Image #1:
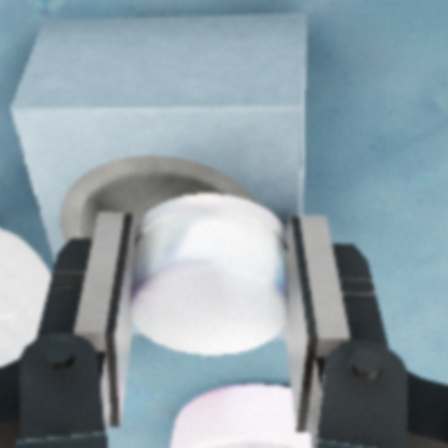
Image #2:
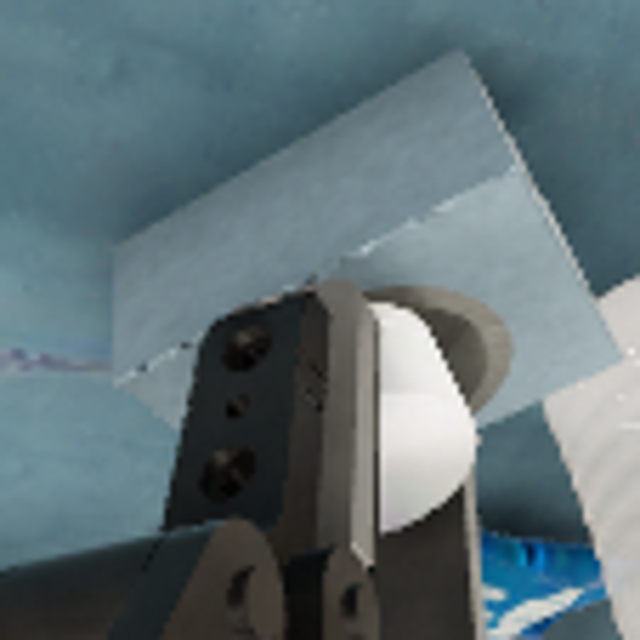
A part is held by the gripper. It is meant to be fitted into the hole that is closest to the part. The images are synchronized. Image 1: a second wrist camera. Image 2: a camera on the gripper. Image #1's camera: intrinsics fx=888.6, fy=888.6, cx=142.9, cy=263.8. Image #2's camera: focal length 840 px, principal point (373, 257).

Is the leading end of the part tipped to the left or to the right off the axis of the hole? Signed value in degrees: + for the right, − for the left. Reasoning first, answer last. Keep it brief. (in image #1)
Leading end at (210, 238)
10 mm back along its center line: (209, 278)
If it were straight, that would be at (206, 275)
The difference has a component of 3.9 px to the right
At about 5.2 px/mm, that's 3.9 / 5.2 = 0.8 mm
Its rear end leans asin(0.8 / 10) = 5° that way, so its leading end points to the left
Final answer: -5
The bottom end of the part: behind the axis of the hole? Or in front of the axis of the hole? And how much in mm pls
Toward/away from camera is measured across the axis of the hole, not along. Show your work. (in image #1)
Image #1: leading end at (210, 238), hole at (164, 234)
Image #2: leading end at (344, 374), hole at (385, 379)
Let g be the gap along the axis, d the offset away from image #1's camera, and s the offset to the right in image #1
s ≈ 9.5 mm
In image #1 it looks -0.8 mm out along the axis: 0.73 g + 0.68 d - 0.02 s = -0.8
In image #2 it looks -5.9 mm across the axis (right is positive): 0.99 d - 0.15 s = -5.9
Solving: g = 3.4 mm, d = -4.5 mm
Final answer: In front, 4.5 mm
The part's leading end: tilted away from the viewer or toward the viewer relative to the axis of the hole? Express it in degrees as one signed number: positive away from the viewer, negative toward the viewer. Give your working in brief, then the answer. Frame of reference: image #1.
If it were straight, the part would be seen about 47° from end-on
It's seen about 51° from end-on
Its rear end leans 51 - 47 = 4° away from the viewer, so its leading end points toward the viewer
Final answer: -4
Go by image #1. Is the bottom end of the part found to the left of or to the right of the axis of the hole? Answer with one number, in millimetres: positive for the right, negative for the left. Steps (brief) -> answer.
Leading end at (210, 238), hole at (164, 234)
Gap along the axis ≈ 3.5 mm
Pushed straight in, it lands at (212, 225)
Its miss has a component of 46.4 px to the right
Scale that way ≈ 4.9 px/mm
Offset = 46.4 / 4.9 = 9.5 mm
Final answer: +9.5
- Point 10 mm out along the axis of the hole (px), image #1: (157, 270)
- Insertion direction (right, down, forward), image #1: [0.14, -0.74, 0.66]
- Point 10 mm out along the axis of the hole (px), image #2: (398, 431)
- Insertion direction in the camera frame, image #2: [-0.19, -0.69, 0.69]
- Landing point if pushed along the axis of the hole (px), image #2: (340, 356)
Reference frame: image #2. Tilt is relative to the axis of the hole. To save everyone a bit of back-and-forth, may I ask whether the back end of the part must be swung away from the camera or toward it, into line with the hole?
Away
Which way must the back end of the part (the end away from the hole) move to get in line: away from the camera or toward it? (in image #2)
Away from the camera
